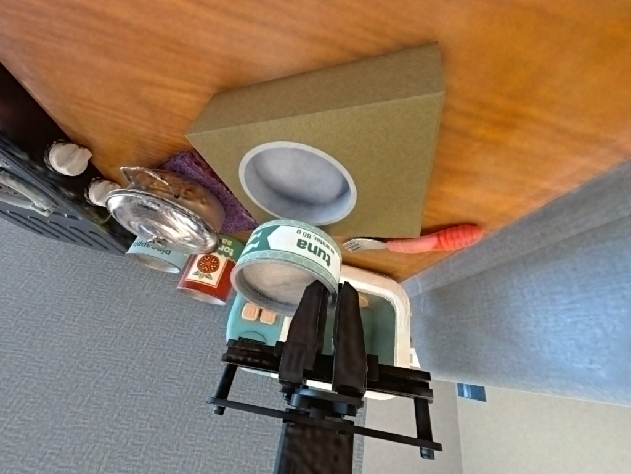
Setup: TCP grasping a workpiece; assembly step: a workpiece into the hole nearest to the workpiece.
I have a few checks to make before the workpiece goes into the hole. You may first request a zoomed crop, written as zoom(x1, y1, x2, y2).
zoom(180, 110, 430, 360)
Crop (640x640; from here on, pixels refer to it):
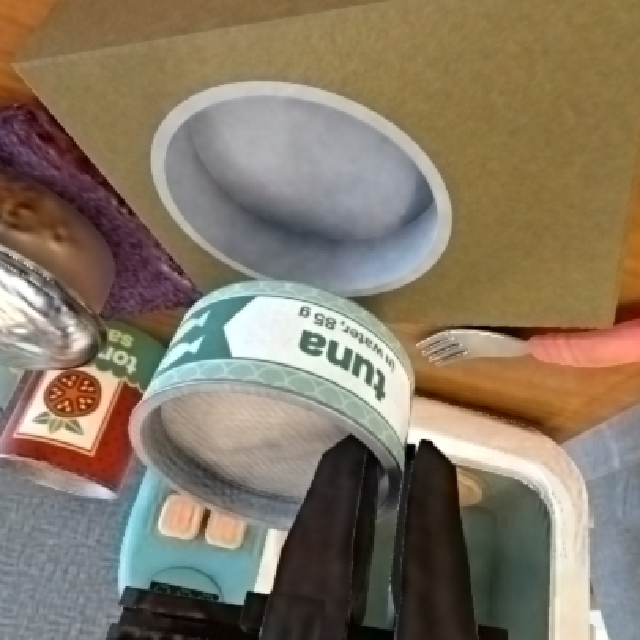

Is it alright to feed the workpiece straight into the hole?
Not yet. Tilt the workpiece's back end 2 deg to the right and 13 deg further from the camera, pivoting on its leading end. Shift the workpiece 10 mm to the left and 29 mm nearer to the camera. Then guide it straight in.

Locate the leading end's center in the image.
(296, 367)

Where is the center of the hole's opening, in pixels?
(300, 211)

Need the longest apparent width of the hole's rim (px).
282 px

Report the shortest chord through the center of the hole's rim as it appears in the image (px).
181 px

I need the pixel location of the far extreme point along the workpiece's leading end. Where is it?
(276, 426)

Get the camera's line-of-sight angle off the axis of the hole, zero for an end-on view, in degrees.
52 deg

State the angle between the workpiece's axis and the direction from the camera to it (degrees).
53 deg

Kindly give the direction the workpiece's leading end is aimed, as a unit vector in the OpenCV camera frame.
[0.18, -0.72, 0.67]

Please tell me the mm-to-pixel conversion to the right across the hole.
4.1

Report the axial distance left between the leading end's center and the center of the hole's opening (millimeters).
28 mm

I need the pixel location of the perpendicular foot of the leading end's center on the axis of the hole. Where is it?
(272, 306)

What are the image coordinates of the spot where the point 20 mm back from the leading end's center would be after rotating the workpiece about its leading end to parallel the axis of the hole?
(277, 437)

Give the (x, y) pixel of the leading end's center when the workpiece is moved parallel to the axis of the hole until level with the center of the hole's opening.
(318, 282)

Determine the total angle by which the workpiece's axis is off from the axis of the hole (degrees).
13 deg
